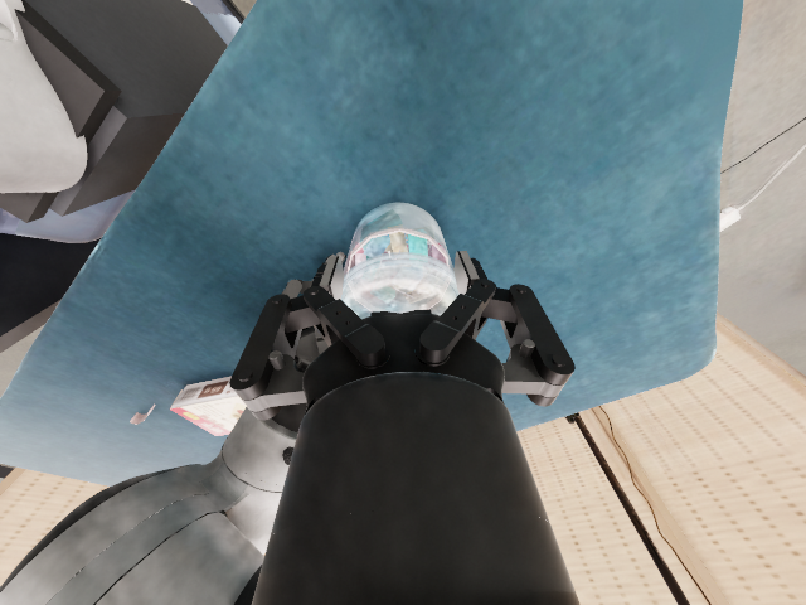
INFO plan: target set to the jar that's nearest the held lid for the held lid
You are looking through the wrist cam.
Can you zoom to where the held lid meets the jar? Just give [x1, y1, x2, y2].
[300, 220, 470, 390]
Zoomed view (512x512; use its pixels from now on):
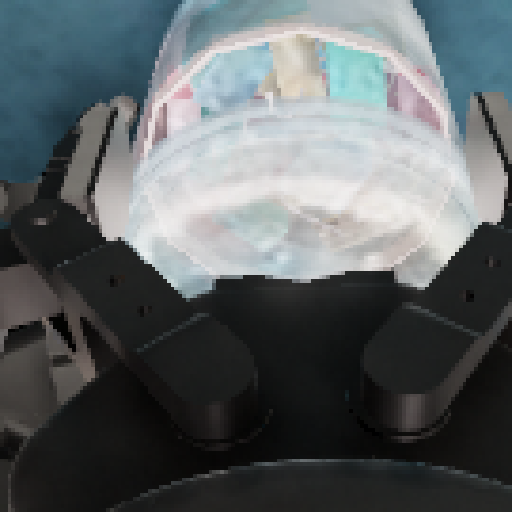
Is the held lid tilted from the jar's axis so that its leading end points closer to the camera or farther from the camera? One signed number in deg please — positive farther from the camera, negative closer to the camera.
-11.7
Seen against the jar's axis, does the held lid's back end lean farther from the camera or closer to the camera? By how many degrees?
11.7° farther
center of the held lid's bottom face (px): (302, 240)
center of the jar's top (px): (298, 180)
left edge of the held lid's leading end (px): (117, 247)
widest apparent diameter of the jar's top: 313 px
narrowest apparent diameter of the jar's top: 263 px
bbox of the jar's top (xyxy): [142, 30, 454, 296]
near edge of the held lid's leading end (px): (301, 95)
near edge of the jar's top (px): (295, 30)
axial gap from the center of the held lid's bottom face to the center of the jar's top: 23.6 mm
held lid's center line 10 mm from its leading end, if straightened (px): (303, 264)
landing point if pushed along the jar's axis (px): (301, 191)
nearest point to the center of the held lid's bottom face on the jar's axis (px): (299, 229)
